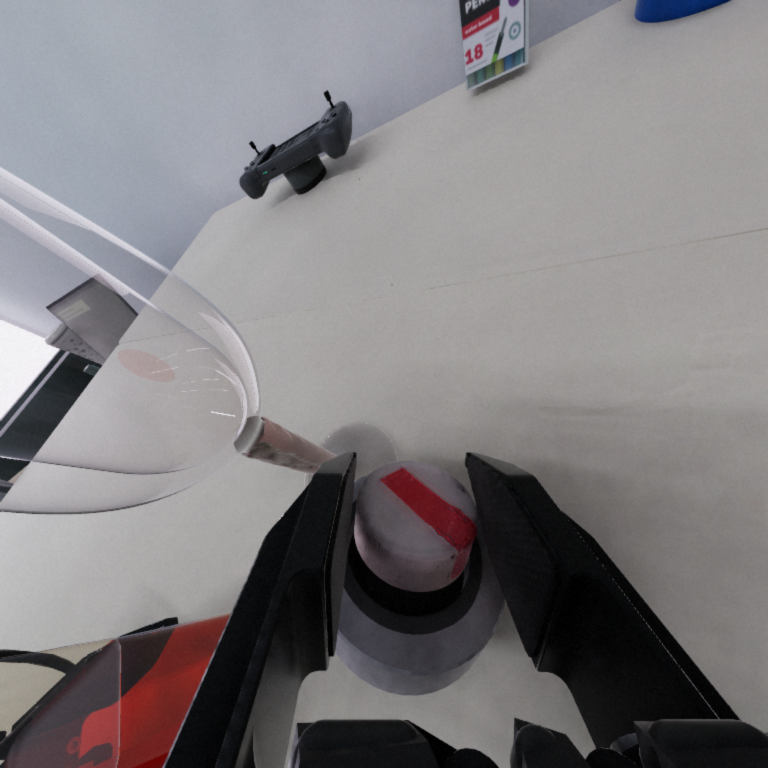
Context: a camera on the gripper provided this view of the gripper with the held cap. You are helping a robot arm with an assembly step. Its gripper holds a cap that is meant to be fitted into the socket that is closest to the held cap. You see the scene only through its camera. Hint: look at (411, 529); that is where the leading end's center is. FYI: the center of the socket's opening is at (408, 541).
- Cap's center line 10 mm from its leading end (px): (415, 508)
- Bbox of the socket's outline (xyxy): [347, 490, 469, 616]
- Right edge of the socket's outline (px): (470, 561)
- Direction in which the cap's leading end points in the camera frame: [-0.08, 0.91, 0.41]
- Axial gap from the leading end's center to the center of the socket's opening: 5 mm
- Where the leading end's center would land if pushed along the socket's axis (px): (409, 537)

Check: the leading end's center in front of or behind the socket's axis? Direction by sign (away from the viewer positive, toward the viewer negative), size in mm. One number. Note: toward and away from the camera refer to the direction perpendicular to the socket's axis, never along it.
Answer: 2

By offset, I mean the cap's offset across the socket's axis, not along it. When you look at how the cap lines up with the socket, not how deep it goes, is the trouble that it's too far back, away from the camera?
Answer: Yes

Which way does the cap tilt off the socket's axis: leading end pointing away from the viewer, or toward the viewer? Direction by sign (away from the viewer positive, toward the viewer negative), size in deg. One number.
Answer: -6

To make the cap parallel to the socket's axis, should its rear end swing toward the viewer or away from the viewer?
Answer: Toward
